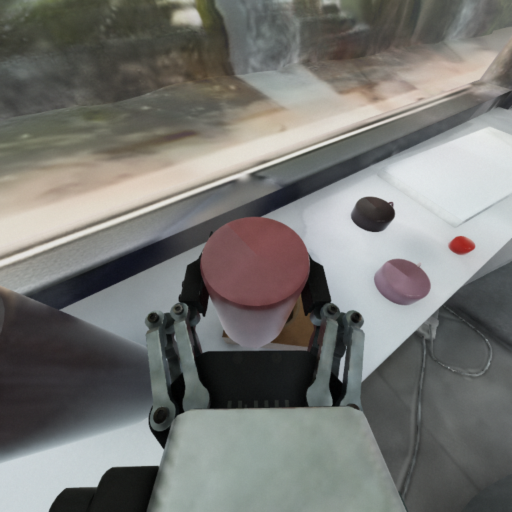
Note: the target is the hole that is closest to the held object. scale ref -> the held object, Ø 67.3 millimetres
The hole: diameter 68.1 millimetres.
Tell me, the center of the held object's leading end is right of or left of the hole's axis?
Left

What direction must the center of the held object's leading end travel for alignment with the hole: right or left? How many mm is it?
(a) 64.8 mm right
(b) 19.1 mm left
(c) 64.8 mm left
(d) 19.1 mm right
d

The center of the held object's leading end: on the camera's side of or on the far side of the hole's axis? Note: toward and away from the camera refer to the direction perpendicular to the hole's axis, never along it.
Camera's side

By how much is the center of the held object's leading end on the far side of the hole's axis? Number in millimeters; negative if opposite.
-31.8

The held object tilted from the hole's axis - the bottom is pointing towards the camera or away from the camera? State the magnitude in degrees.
0.2° towards

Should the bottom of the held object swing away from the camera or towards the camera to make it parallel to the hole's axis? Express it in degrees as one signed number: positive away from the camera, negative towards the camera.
+0.2

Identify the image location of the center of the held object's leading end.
[252, 320]

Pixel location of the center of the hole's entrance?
[270, 300]

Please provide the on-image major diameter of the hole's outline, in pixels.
53

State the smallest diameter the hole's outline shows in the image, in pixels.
50

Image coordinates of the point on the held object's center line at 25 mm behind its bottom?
[253, 312]

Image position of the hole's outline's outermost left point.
[244, 297]

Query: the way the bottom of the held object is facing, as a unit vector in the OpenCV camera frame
[-0.02, 0.57, 0.82]

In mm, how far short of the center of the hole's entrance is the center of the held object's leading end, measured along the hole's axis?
Hard to tell at this size: roughly 2 to 30 mm. A closer look would help.

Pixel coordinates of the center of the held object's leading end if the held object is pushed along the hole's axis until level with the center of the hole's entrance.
[252, 323]
